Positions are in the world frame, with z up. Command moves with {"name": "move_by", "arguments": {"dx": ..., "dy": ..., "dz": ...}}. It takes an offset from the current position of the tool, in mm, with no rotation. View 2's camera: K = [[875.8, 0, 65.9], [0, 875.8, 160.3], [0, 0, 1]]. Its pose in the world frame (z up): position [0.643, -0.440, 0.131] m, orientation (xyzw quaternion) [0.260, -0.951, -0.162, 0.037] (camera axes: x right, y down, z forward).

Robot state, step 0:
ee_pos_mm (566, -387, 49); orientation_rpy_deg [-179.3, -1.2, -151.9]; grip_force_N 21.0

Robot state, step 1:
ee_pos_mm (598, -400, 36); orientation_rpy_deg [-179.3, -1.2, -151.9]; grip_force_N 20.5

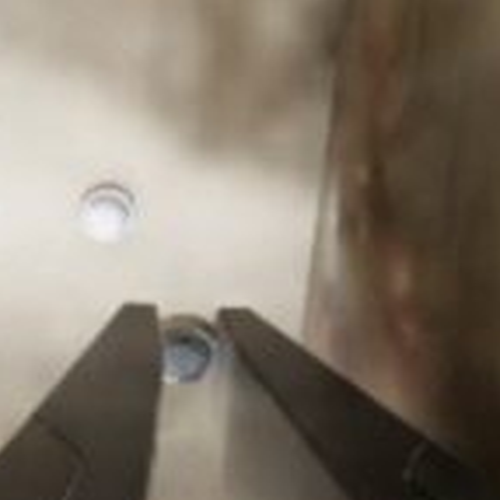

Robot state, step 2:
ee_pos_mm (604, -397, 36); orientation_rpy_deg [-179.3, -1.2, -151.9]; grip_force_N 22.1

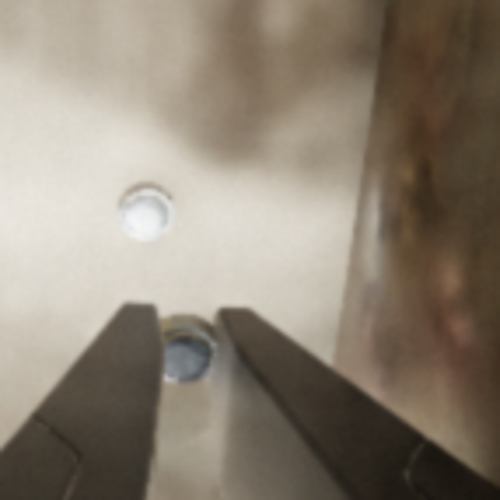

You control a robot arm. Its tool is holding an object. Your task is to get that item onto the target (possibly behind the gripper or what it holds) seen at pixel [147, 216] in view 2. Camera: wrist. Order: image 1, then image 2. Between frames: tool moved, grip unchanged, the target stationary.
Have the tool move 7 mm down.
{"name": "move_by", "arguments": {"dx": 0, "dy": 0, "dz": -7}}
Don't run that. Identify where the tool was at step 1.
(598, -400, 36)
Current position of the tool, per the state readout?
(604, -397, 36)
